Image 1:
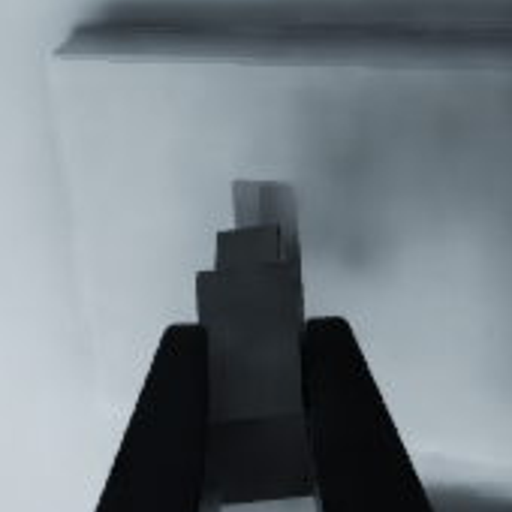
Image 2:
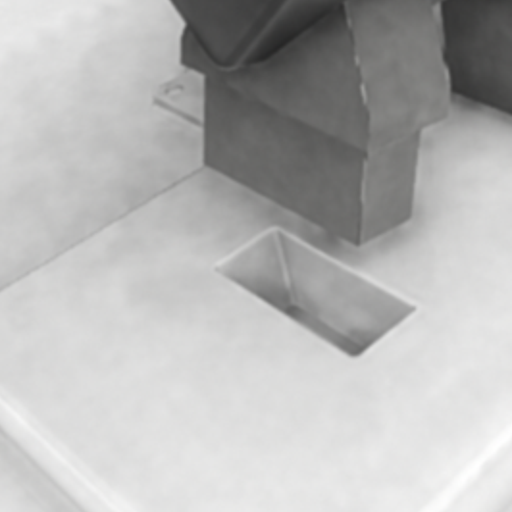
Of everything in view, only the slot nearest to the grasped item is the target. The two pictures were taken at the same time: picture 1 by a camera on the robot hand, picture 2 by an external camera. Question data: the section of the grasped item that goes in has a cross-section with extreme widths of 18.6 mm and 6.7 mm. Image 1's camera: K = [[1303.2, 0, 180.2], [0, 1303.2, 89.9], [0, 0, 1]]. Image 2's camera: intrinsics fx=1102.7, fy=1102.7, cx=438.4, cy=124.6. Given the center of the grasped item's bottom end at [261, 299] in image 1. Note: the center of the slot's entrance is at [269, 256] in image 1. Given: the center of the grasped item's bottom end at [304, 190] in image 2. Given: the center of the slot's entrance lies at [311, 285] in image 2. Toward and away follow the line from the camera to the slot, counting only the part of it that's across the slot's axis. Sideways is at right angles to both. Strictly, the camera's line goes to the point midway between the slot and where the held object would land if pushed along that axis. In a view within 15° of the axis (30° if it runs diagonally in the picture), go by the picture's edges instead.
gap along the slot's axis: 10 mm
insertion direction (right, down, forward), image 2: [0.11, 0.83, 0.54]
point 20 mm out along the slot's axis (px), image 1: [220, 351]
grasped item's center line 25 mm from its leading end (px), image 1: [262, 455]

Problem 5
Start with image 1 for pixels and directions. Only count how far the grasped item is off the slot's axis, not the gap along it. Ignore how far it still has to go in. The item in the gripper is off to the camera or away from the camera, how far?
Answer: To the camera, 1 mm.

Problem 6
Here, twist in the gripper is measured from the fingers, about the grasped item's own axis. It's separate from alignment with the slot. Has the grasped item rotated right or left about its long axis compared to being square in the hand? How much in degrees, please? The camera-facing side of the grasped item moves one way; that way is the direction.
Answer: left, 6°
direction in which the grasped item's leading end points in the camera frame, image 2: [-0.11, 0.90, 0.42]

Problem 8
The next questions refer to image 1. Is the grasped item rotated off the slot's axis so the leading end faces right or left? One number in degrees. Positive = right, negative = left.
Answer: -15
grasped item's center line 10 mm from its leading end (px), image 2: [311, 83]
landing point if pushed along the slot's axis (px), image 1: [282, 256]

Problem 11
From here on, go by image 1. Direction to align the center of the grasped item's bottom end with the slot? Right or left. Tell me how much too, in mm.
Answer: left, 1 mm

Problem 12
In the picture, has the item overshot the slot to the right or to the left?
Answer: It has overshot to the right.

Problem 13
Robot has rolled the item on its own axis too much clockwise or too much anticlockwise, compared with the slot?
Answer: anticlockwise
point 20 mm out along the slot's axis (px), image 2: [267, 97]
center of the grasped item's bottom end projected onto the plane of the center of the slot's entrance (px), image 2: [323, 275]
